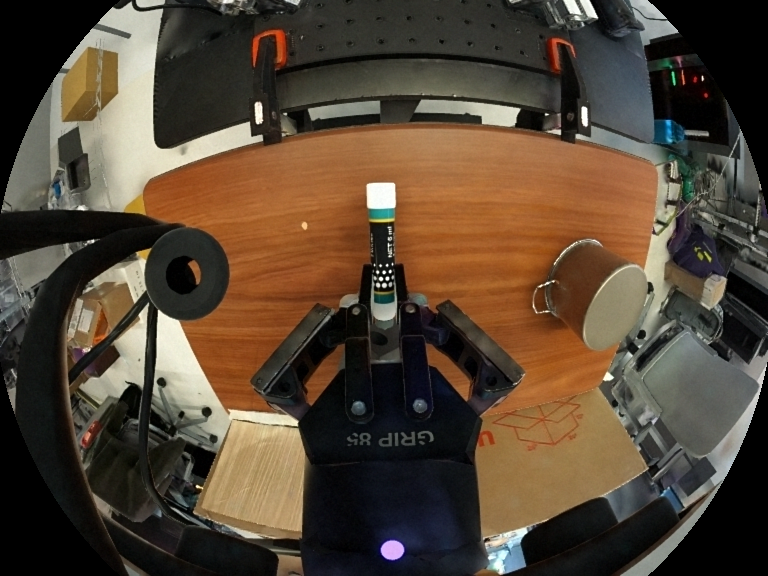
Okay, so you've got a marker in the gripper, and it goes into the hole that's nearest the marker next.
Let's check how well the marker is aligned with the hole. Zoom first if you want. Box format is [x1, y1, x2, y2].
[310, 220, 490, 400]
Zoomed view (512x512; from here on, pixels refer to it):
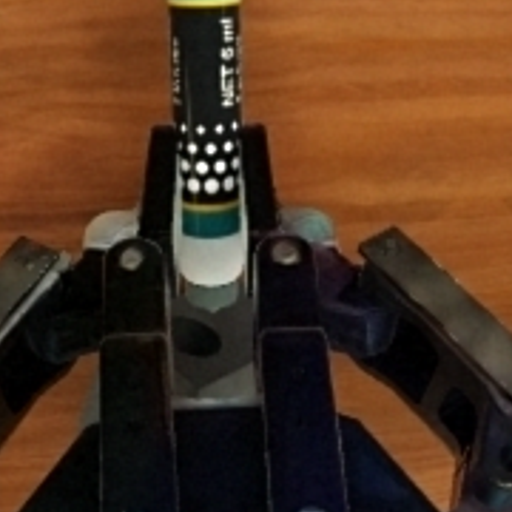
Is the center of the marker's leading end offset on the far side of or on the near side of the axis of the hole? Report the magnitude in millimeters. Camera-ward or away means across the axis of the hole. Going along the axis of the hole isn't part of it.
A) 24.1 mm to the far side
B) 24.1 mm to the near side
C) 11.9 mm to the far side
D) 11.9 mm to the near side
D
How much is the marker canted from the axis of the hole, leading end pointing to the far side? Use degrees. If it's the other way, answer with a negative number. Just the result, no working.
-1
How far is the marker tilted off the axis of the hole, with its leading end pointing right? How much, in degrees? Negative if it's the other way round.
20
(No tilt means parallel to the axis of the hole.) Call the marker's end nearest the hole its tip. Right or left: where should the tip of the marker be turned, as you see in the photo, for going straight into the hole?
left
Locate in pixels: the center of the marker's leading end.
(212, 311)
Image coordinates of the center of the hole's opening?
(191, 336)
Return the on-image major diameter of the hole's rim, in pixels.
64
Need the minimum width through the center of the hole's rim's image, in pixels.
35
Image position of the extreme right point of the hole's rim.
(221, 348)
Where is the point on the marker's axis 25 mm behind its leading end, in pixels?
(209, 222)
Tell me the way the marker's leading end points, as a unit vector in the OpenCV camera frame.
[0.03, 0.94, 0.35]
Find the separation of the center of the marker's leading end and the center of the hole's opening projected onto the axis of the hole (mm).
17.9
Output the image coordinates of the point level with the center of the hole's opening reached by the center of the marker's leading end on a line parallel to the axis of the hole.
(191, 362)
